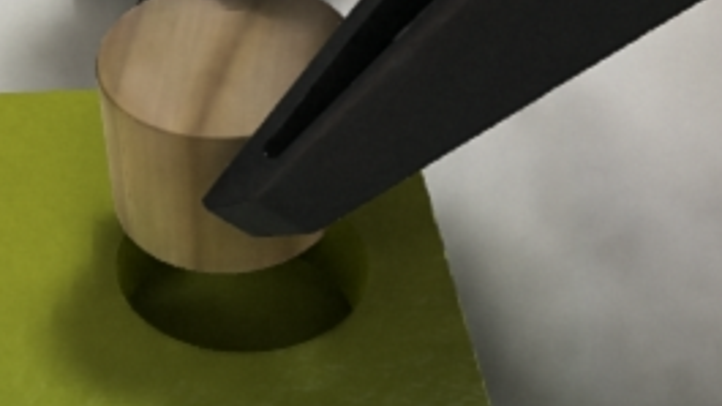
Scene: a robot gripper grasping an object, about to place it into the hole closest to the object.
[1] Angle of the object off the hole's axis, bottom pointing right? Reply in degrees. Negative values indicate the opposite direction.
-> 1.5
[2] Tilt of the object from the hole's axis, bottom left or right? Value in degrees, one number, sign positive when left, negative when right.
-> -1.5
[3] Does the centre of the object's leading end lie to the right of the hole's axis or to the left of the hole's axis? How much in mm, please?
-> Left, 2.5 mm
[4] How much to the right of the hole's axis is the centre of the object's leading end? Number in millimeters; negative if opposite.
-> -2.5
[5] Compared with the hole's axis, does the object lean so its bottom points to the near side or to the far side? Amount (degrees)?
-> Far side, 4.6°
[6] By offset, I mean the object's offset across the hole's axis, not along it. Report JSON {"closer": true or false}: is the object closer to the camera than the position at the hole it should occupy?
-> {"closer": false}
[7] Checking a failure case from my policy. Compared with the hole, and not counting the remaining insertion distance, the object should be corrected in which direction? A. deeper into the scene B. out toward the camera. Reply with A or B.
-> B
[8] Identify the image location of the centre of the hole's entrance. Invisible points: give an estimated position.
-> (241, 260)
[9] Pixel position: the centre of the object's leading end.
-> (226, 191)
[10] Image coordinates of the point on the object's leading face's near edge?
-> (222, 275)
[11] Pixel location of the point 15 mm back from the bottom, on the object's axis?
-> (226, 98)
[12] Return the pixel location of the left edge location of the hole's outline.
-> (116, 257)
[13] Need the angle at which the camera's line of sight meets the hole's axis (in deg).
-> 48.6°
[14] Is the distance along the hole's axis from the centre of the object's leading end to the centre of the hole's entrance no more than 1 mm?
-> No
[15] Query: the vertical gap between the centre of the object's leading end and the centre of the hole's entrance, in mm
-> 9.2 mm
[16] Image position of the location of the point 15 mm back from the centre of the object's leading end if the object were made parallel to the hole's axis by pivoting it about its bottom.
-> (229, 92)
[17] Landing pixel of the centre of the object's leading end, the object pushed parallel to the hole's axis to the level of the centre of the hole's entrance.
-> (224, 243)
